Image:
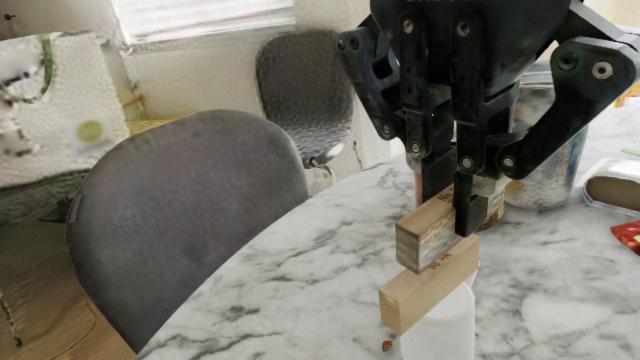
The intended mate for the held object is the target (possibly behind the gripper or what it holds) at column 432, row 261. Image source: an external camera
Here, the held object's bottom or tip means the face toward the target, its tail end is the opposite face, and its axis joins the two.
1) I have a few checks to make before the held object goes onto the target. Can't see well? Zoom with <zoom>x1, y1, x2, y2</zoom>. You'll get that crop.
<zoom>260, 70, 550, 360</zoom>
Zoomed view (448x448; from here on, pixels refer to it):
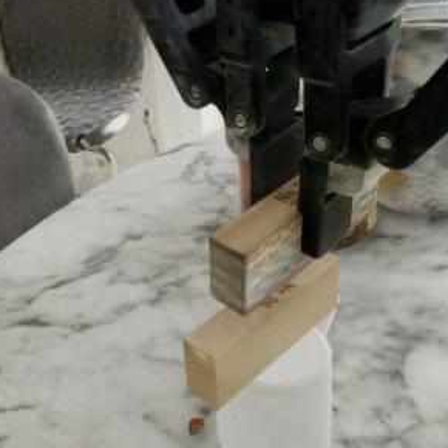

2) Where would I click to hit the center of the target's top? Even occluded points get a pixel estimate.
[266, 295]

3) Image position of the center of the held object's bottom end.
[296, 251]

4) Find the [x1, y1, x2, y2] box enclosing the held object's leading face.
[208, 198, 374, 319]

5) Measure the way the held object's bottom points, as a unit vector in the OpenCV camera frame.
[0.11, 0.85, 0.51]

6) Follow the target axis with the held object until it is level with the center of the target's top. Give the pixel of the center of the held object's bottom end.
[296, 301]

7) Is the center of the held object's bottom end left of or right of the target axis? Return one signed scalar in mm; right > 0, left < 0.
11

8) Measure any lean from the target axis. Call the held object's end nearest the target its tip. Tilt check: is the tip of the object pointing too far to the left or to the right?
left

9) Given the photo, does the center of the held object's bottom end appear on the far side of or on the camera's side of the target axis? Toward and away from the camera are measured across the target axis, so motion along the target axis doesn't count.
camera's side

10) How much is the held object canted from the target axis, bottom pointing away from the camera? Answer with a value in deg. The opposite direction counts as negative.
4
